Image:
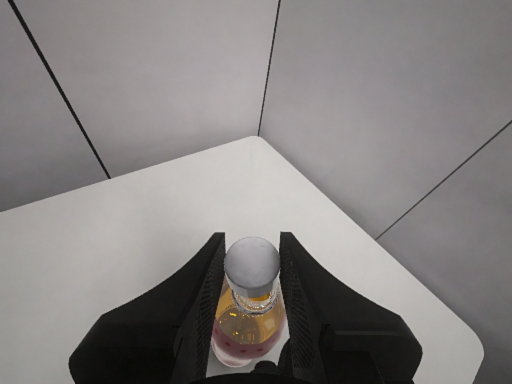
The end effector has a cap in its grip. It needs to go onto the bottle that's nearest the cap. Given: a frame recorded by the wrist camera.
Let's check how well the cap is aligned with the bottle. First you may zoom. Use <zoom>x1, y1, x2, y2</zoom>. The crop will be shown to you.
<zoom>180, 220, 290, 330</zoom>
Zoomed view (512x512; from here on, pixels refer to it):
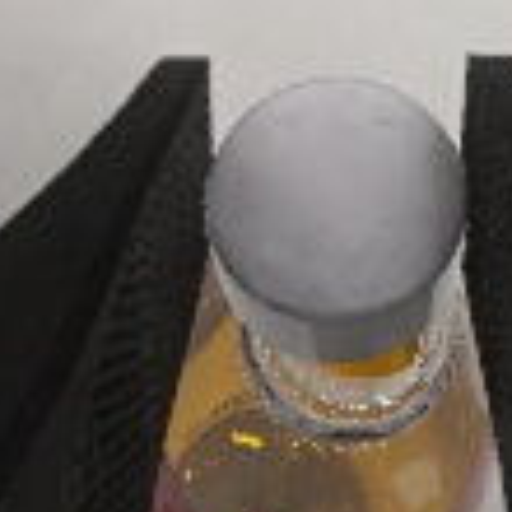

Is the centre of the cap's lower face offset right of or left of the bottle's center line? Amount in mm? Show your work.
Bottom at (339,236), bottle at (364,279)
Gap along the axis ≈ 5.7 mm
Pushed straight on, it lands at (333,253)
Its miss has a component of 37.2 px left
Scale that way ≈ 8.03 px/mm
Offset = 37.2 / 8.03 = 4.6 mm
Answer: Left, 4.6 mm

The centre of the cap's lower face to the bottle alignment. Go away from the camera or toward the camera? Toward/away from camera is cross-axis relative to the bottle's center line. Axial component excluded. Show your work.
Bottom at (339,236), bottle at (364,279)
Gap along the axis ≈ 5.7 mm
Pushed straight on, it lands at (333,253)
Its miss has a component of 12.9 px away from the camera
Scale that way ≈ 7.96 px/mm
Offset = 12.9 / 7.96 = 1.6 mm
Answer: Toward

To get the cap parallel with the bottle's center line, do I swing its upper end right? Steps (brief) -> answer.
Bottom at (339,236)
10 mm back along its center line: (336,194)
If it were straight, that would be at (349,203)
The difference has a component of 14.3 px left
At about 8.74 px/mm, that's 14.3 / 8.74 = 1.6 mm
Its upper end leans asin(1.6 / 10) = 9° that way, so its bottom points right
Answer: Yes

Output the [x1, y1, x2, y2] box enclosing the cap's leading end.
[215, 127, 462, 365]

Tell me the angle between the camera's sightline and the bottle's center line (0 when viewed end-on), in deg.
20°

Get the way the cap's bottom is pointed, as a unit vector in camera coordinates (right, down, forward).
[0.01, 0.73, 0.69]

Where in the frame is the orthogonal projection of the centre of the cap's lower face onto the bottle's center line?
(370,262)

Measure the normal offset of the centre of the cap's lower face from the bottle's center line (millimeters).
4.9 mm
